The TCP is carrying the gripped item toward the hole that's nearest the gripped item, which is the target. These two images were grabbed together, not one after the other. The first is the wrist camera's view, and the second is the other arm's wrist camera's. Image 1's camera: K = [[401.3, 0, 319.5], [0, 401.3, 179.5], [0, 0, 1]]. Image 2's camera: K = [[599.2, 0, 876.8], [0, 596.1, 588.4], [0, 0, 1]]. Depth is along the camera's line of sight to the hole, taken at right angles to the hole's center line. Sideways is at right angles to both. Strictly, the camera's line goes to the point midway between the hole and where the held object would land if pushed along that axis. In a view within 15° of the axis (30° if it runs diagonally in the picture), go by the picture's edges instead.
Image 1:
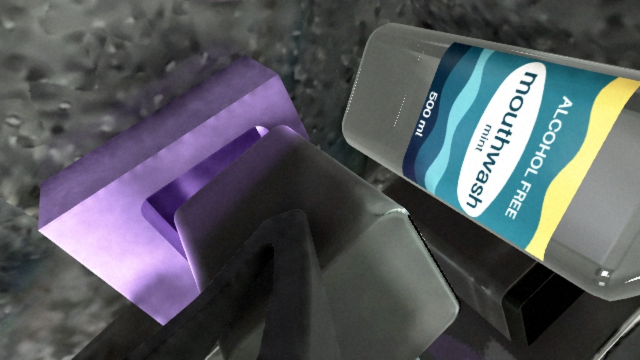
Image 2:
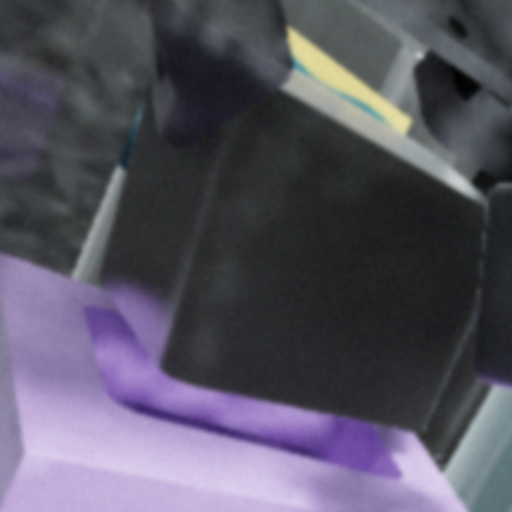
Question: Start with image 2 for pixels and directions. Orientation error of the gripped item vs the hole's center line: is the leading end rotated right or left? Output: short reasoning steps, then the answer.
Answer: Leading end at (278, 362)
50 mm back along its center line: (327, 227)
If it were straight, that would be at (343, 235)
The difference has a component of 18.1 px left
At about 4.5 px/mm, that's 18.1 / 4.5 = 4.0 mm
Its back end leans asin(4.0 / 50) = 5° that way, so its leading end points right
Answer: Right

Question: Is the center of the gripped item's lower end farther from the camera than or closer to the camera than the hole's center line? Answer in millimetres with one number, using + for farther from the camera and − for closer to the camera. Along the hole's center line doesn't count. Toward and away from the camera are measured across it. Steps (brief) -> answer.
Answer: Image 2: leading end at (278, 362), hole at (258, 399)
Image 1: leading end at (269, 213), hole at (237, 211)
Let g be the gap along the axis, d the offset away from image 2's camera, and s the offset to the right in image 2
s ≈ 0.3 mm
In image 2 it looks 14.3 mm out along the axis: 0.93 g + 0.38 d = 14.3
In image 1 it looks 11.9 mm across the axis (right is positive): 0.96 d - 0.27 s = 11.9
Solving: g = 10.3 mm, d = 12.5 mm
Answer: 12.5

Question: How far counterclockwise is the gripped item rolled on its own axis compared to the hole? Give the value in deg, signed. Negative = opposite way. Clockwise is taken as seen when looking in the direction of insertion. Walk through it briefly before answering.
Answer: Across its leading end, its midline runs from (126, 323) to (391, 391)
Matched to the hole, that would run from (122, 317) to (395, 396)
So it's rolled about 7° counterclockwise
Answer: 7

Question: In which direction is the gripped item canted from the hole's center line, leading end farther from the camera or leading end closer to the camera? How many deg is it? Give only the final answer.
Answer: Farther, 2°

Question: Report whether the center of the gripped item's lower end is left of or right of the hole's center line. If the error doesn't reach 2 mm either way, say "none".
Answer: none

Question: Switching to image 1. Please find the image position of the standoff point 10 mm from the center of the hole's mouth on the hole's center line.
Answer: (245, 222)

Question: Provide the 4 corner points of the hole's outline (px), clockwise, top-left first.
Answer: (133, 207), (262, 120), (316, 215), (216, 290)

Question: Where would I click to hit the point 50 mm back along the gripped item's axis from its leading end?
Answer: (315, 271)

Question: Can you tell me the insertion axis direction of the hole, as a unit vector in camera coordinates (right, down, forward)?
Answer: [-0.50, -0.44, 0.75]

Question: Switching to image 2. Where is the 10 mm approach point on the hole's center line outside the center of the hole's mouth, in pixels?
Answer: (271, 374)

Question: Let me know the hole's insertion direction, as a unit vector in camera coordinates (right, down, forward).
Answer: [-0.61, 0.77, 0.18]

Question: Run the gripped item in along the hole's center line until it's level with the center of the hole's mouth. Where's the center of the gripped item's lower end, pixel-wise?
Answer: (265, 387)

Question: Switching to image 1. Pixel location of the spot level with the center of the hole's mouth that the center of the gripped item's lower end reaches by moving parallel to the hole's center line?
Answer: (261, 203)
